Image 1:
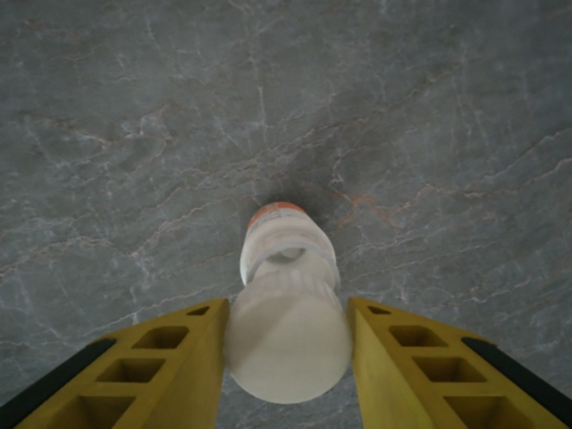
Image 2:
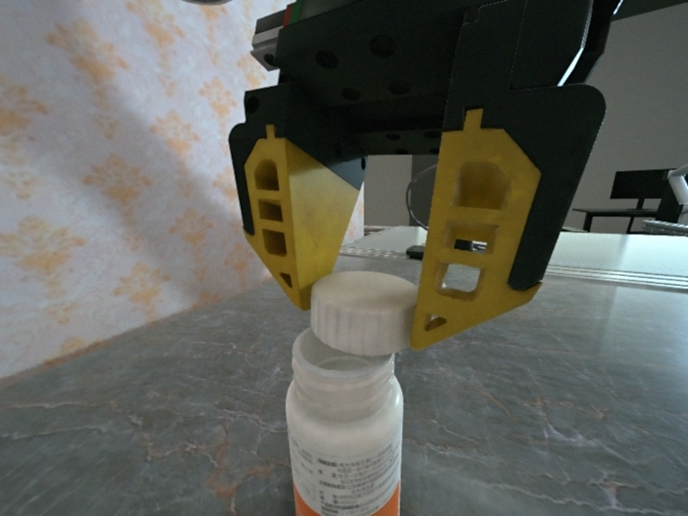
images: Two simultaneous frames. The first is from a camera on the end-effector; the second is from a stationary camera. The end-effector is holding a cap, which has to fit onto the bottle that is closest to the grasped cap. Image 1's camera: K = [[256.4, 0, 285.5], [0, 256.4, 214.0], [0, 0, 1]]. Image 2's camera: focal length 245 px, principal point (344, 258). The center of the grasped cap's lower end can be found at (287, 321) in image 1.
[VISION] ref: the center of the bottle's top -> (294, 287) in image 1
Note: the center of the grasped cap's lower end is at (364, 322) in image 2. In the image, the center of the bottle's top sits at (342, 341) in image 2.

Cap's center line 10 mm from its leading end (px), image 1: (287, 340)
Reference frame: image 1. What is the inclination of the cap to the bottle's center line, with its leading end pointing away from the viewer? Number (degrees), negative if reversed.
0
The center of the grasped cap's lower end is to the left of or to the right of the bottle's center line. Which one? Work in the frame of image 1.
Left
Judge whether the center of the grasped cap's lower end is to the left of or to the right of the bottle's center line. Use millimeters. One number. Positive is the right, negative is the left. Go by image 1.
-5.0
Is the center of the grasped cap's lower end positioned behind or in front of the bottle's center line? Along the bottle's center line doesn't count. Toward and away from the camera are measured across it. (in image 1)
Behind
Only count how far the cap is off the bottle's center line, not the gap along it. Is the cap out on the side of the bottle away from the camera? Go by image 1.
Yes
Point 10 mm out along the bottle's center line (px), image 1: (297, 301)
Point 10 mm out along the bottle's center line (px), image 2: (342, 316)
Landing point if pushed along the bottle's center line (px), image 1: (286, 317)
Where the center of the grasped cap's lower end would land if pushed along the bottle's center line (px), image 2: (364, 328)
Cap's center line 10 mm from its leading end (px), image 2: (365, 298)
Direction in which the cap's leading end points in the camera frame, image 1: [-0.02, -0.19, 0.98]
